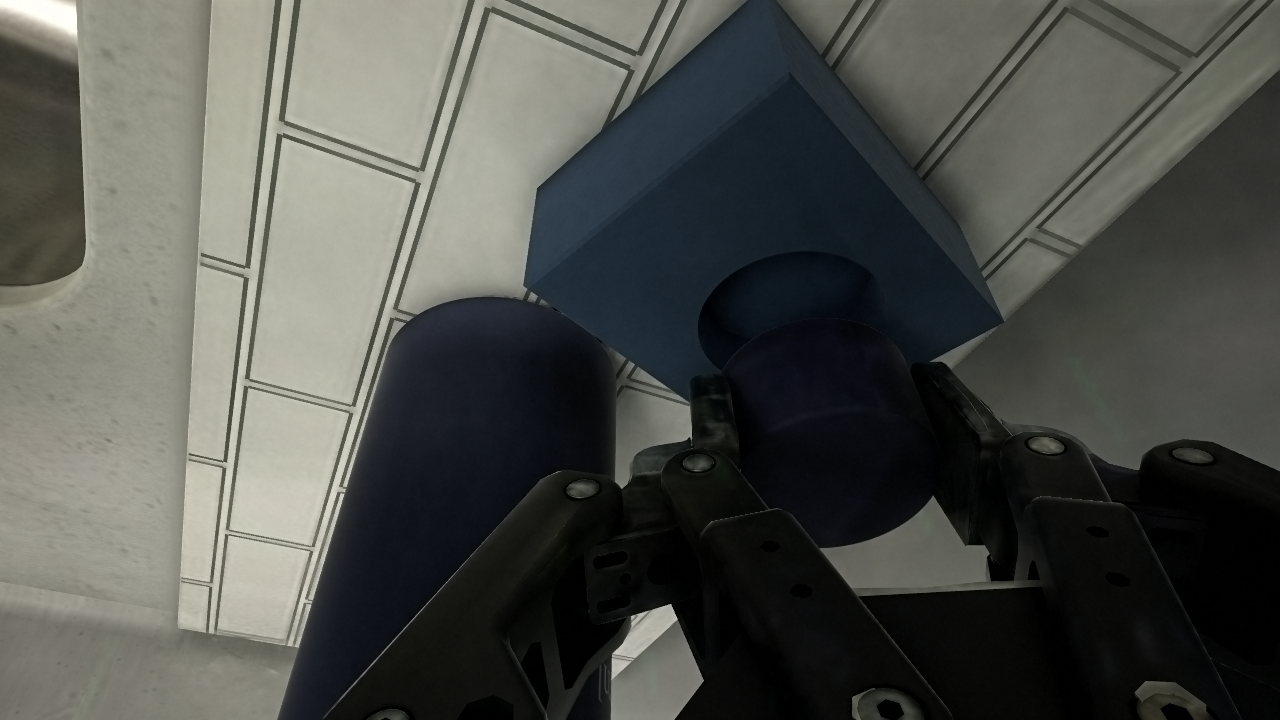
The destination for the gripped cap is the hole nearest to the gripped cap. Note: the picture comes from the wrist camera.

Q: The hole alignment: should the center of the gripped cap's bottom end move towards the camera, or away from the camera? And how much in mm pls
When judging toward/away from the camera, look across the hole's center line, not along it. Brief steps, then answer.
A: Leading end at (809, 390), hole at (791, 324)
Gap along the axis ≈ 15.8 mm
Pushed straight in, it lands at (799, 340)
Its miss has a component of 16.6 px away from the camera
Scale that way ≈ 2.98 px/mm
Offset = 16.6 / 2.98 = 5.6 mm
Answer: Towards, 5.6 mm

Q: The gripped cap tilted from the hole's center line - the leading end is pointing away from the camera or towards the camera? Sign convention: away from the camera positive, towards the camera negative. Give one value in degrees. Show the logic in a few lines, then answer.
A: Leading end at (809, 390)
20 mm back along its center line: (826, 458)
If it were straight, that would be at (824, 464)
The difference has a component of 5.4 px towards the camera
At about 2.83 px/mm, that's 5.4 / 2.83 = 1.9 mm
Its back end leans asin(1.9 / 20) = 5° that way, so its leading end points away from the camera
Answer: 5

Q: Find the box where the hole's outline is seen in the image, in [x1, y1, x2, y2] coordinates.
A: [697, 251, 887, 386]

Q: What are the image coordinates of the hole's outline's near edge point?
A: (777, 254)

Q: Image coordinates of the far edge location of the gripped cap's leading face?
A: (822, 452)

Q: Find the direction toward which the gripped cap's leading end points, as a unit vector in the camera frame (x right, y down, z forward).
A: [-0.01, -0.66, 0.75]
